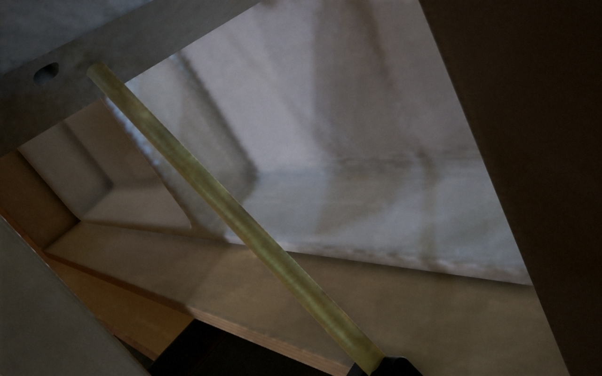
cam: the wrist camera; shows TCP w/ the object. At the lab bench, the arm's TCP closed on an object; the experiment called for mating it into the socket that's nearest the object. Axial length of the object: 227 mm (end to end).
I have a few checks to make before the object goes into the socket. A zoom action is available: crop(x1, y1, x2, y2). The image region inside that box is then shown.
crop(0, 0, 190, 190)
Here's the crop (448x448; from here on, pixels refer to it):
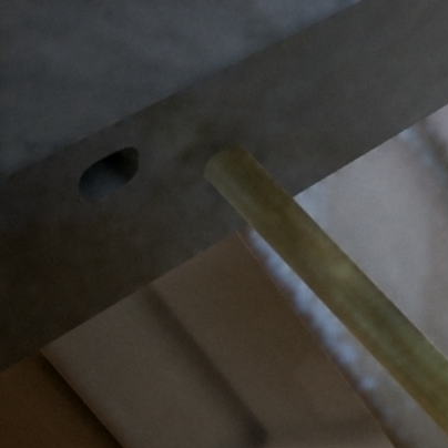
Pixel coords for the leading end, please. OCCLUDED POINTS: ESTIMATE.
(222, 159)
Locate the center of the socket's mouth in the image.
(109, 174)
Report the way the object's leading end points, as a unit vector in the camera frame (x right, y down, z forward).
[-0.67, -0.73, -0.12]
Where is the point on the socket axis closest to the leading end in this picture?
(123, 189)
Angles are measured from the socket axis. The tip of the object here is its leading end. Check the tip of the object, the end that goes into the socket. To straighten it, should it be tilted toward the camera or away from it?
Away from it
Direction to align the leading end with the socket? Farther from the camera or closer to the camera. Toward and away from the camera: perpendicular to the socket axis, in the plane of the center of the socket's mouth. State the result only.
Closer
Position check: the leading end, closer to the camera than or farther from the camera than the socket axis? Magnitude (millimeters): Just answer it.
Farther, 7.7 mm
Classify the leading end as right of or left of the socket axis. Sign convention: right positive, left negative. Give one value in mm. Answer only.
7.9
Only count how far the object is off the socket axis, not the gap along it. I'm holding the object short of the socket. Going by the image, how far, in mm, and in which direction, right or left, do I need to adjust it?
7.9 mm, left
